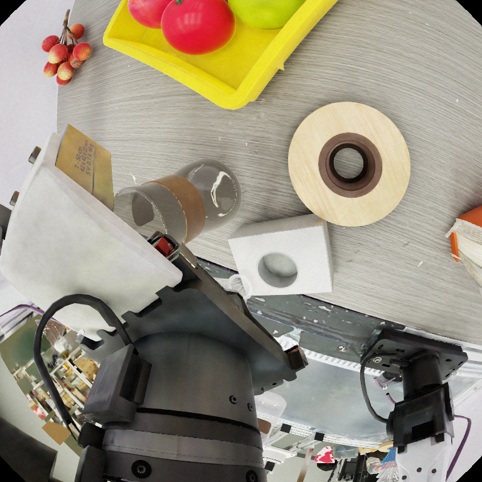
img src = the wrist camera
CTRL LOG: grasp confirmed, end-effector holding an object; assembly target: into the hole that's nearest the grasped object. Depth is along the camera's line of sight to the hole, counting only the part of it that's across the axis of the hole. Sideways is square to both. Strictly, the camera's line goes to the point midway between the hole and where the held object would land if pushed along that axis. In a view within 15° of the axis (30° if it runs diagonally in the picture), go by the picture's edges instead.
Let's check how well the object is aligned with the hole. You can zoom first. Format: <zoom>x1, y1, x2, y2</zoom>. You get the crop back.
<zoom>150, 190, 330, 370</zoom>
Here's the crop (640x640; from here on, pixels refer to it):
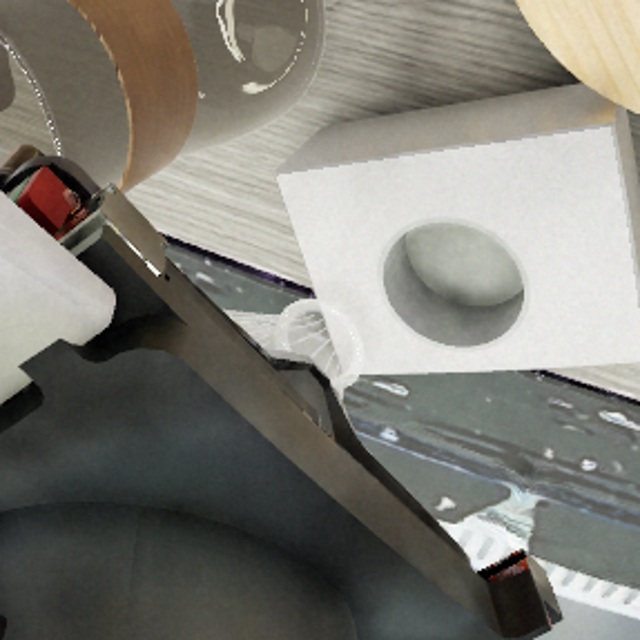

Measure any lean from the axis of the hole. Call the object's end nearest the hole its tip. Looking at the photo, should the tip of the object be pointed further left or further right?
It should be pointed further left.

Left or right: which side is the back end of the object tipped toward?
Left

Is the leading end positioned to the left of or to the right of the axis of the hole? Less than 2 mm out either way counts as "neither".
left

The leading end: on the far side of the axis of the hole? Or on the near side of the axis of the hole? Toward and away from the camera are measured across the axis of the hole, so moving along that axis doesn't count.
far side

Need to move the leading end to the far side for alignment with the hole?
no
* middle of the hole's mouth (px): (452, 287)
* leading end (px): (321, 343)
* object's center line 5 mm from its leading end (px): (313, 350)
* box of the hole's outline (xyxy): [383, 222, 523, 347]
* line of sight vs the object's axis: 40 degrees
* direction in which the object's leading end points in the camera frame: [0.49, -0.26, 0.83]
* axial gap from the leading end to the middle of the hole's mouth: 8.1 mm
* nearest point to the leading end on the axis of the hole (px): (445, 301)
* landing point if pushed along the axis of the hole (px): (330, 330)
